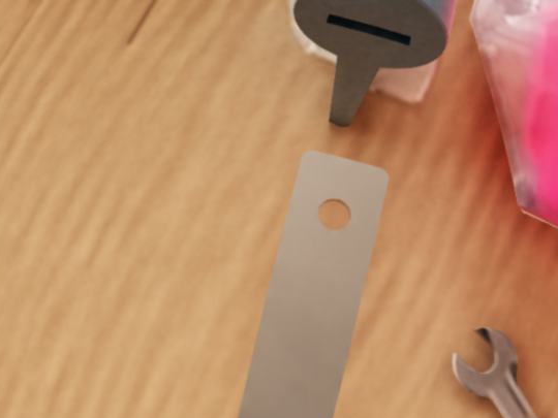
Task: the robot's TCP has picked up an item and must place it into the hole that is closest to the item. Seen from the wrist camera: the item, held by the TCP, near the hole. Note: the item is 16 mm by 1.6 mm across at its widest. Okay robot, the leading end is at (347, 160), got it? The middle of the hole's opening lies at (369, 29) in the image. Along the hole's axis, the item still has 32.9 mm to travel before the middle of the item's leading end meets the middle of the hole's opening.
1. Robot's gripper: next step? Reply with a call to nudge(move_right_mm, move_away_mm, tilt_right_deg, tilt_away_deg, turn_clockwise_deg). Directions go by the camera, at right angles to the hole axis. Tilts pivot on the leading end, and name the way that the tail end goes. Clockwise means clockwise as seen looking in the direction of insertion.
nudge(-2.6, 5.2, -1, 4, 0)
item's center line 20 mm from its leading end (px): (322, 263)
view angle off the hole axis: 56 degrees
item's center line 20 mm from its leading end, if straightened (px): (319, 264)
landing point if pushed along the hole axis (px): (385, 19)
